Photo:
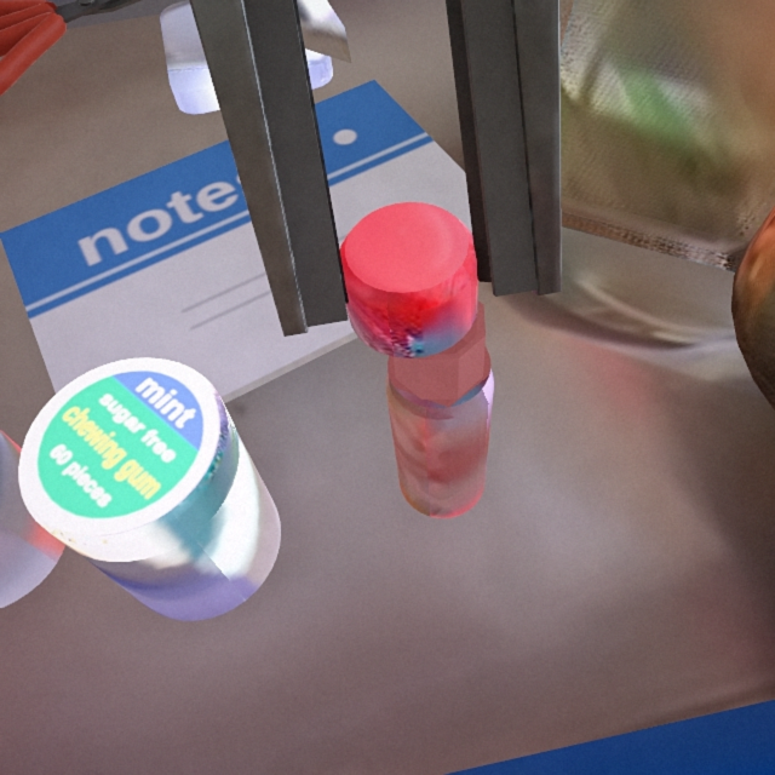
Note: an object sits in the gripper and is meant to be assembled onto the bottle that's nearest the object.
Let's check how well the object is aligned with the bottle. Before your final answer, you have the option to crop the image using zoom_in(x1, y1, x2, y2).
zoom_in(290, 200, 530, 440)
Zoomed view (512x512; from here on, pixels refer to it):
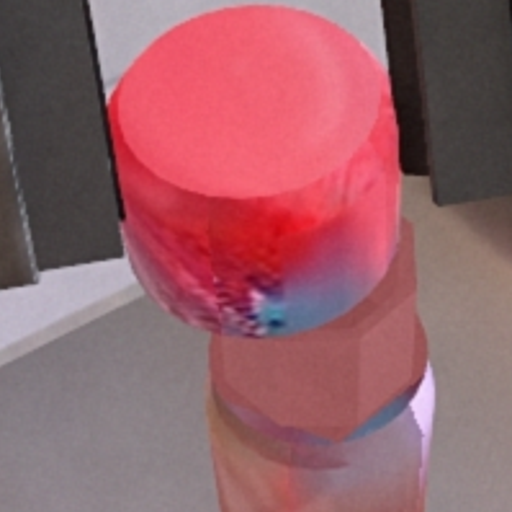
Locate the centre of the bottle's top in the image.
(315, 258)
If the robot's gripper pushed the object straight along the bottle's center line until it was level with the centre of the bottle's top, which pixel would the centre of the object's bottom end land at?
(265, 279)
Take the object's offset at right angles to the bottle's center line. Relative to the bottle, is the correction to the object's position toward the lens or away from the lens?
Away from the lens
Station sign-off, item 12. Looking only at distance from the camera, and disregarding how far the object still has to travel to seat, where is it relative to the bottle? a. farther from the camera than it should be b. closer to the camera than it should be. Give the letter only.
b
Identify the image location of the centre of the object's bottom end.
(261, 228)
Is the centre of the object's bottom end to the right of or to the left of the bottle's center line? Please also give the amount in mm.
5.6 mm left
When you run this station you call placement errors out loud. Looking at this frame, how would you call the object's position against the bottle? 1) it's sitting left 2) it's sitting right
1
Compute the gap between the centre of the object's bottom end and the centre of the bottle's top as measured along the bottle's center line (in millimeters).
8.8
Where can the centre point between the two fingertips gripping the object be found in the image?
(271, 206)
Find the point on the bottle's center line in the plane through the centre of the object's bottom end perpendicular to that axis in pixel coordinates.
(313, 207)
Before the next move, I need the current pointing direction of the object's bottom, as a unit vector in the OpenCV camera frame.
[0.09, 0.54, 0.83]
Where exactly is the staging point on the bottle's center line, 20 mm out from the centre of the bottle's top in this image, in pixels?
(311, 134)
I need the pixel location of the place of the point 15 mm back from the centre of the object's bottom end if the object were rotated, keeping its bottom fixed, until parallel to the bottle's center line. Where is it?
(254, 129)
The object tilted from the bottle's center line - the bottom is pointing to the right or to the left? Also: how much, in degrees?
1° right
